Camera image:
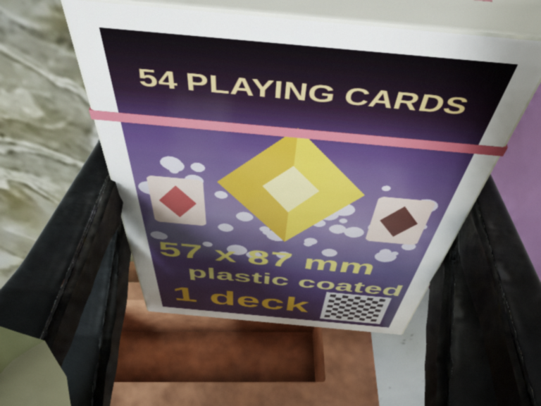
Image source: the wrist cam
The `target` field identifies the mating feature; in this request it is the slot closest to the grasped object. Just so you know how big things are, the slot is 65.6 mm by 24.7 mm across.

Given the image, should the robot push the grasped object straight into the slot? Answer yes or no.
No. Twist the grasped object 6° counterclockwise, as seen from its back end. Shift the grasped object 1.77 cm left. Then guide it straight in.
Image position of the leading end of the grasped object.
(277, 286)
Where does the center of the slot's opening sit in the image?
(208, 339)
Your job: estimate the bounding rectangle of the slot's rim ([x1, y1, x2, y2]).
[85, 299, 325, 382]
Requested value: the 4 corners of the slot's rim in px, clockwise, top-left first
(98, 299), (320, 301), (325, 381), (85, 382)
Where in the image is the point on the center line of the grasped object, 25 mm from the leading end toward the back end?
(283, 233)
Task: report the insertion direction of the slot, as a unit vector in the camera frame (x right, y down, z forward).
[-0.05, 0.58, 0.82]
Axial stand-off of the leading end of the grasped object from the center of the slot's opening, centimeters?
3.45 cm
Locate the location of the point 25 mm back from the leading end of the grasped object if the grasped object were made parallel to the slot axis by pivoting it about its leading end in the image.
(284, 230)
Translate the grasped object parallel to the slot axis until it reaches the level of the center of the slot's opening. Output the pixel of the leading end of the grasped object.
(270, 343)
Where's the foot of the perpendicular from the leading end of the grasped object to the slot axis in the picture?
(204, 281)
